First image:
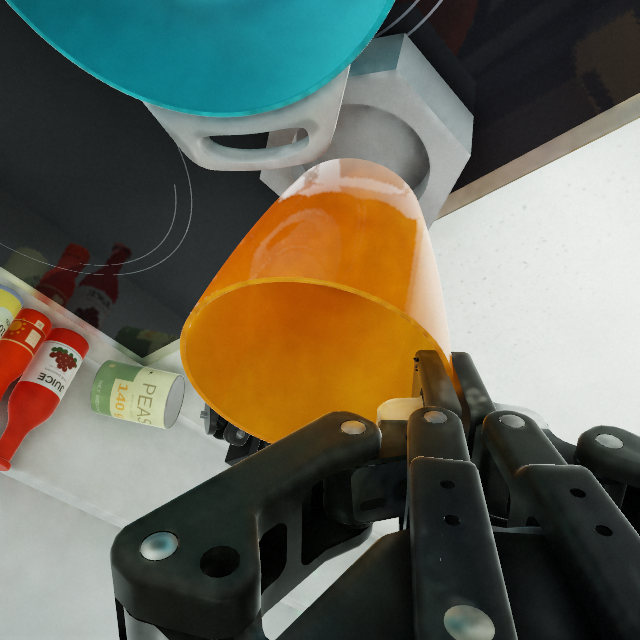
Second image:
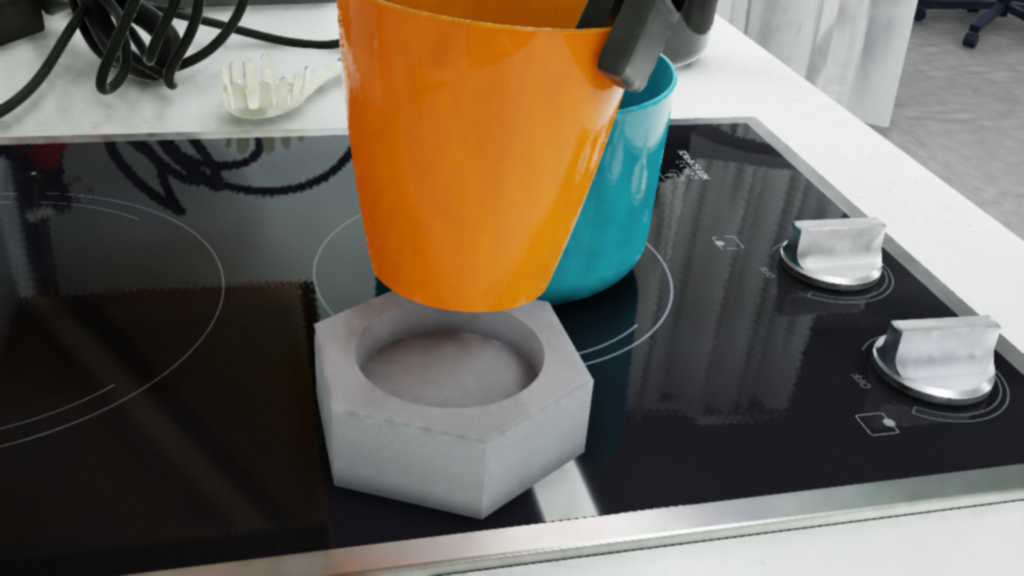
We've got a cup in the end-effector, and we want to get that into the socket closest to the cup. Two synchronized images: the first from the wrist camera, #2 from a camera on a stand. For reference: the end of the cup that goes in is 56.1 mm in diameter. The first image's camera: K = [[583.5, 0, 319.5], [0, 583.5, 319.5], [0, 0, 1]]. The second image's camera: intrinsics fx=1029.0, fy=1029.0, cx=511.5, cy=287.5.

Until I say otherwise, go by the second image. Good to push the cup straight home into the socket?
Not yet. Swing the cup's rear end 3.1° to the left and 4.1° toward the viewer, pivoting on its leading end. Move the cup 2.1 mm to the left and 2.0 mm away from the viewer. Then guide it straight in.
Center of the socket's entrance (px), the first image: x=358, y=168
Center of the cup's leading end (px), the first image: x=353, y=217
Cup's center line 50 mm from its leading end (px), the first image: x=329, y=310
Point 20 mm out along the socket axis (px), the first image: x=350, y=200
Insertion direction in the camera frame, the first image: [0.20, -0.77, 0.61]
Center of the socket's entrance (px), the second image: x=450, y=349
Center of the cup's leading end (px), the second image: x=460, y=271
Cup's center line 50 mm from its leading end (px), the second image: x=479, y=101
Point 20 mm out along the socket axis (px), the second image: x=452, y=293
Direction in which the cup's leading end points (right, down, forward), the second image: [-0.12, 0.89, 0.45]
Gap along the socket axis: 28.5 mm
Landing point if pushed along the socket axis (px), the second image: x=456, y=353
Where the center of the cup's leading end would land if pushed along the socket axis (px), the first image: x=365, y=170
